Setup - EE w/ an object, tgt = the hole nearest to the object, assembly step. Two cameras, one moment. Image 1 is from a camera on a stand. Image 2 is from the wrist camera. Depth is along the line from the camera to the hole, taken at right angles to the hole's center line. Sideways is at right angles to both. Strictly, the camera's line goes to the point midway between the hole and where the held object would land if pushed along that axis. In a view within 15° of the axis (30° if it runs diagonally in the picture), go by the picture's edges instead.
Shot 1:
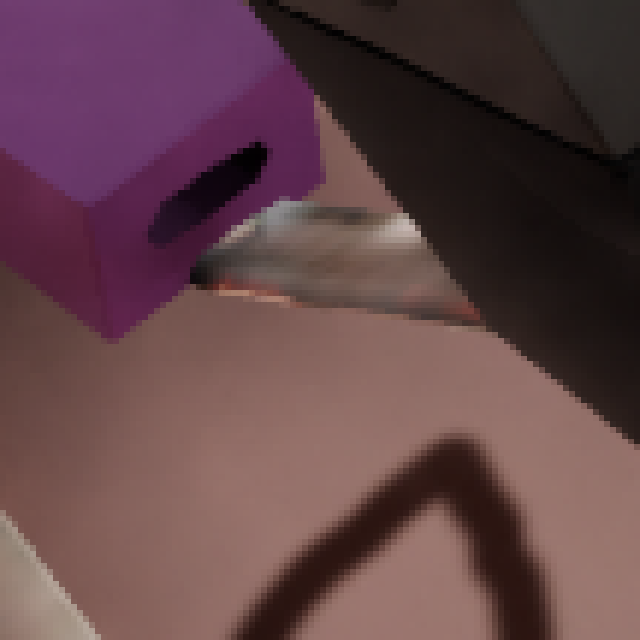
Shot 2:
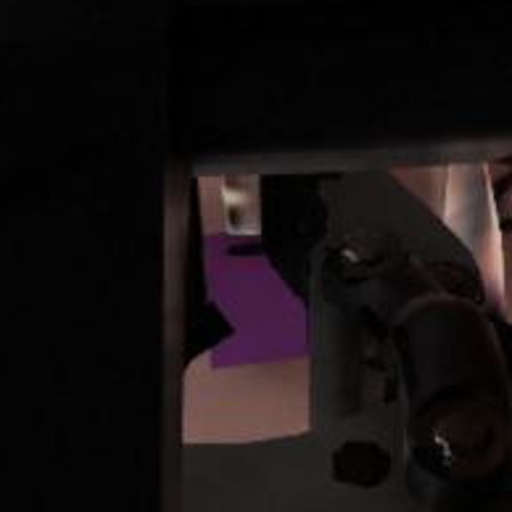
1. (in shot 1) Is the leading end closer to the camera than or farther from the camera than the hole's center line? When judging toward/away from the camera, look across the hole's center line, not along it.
farther
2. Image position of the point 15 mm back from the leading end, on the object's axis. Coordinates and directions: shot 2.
(249, 186)
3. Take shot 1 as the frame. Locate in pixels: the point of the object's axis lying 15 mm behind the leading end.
(406, 272)
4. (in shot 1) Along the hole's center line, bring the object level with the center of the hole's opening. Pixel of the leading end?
(212, 226)
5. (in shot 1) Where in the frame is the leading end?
(238, 244)
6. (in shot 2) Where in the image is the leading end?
(251, 229)
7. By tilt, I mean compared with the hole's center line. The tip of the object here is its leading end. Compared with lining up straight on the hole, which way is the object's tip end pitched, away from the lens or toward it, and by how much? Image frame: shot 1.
Away from the lens, 19°
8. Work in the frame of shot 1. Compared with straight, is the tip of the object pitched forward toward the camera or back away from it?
The tip is pitched back away from the camera.
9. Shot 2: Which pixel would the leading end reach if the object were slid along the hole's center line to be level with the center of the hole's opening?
(252, 240)
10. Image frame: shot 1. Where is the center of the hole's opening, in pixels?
(208, 193)
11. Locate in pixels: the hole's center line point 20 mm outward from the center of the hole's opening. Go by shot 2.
(249, 156)
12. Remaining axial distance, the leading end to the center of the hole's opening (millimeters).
2.4 mm
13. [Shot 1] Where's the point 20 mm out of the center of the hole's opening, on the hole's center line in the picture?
(452, 351)
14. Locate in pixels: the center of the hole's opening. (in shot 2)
(253, 249)
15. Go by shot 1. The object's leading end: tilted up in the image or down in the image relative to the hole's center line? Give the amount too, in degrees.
down, 14°
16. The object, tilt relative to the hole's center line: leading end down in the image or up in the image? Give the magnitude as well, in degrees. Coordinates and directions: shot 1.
down, 14°
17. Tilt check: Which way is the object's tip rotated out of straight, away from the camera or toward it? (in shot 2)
The tip is rotated 23° away from the camera.
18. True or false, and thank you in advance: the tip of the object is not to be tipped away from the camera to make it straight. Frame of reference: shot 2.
True
